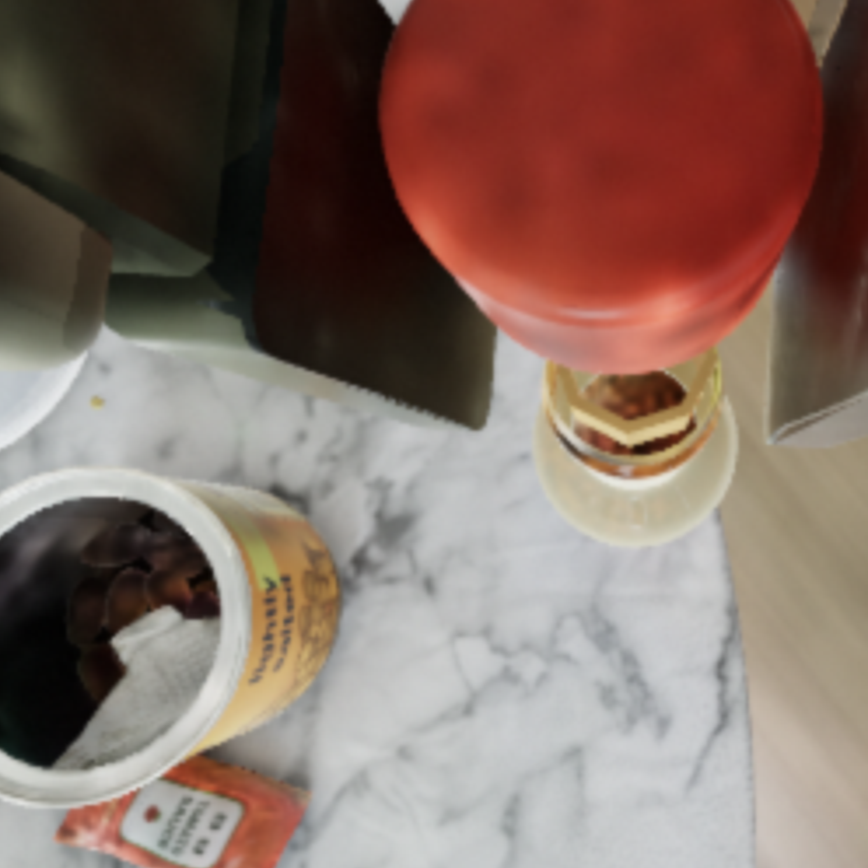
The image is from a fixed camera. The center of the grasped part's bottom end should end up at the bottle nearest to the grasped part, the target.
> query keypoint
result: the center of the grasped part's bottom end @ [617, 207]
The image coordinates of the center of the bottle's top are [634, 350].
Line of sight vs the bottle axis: 15°
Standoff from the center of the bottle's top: 32.9 mm
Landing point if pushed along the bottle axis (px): [627, 338]
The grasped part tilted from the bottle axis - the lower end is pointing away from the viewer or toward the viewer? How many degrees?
1° away
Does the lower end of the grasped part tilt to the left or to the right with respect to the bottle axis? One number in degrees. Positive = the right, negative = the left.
1
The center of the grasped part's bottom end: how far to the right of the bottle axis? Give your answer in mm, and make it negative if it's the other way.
-0.8
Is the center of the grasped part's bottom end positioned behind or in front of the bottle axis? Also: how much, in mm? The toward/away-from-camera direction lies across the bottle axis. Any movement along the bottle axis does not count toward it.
1.6 mm behind
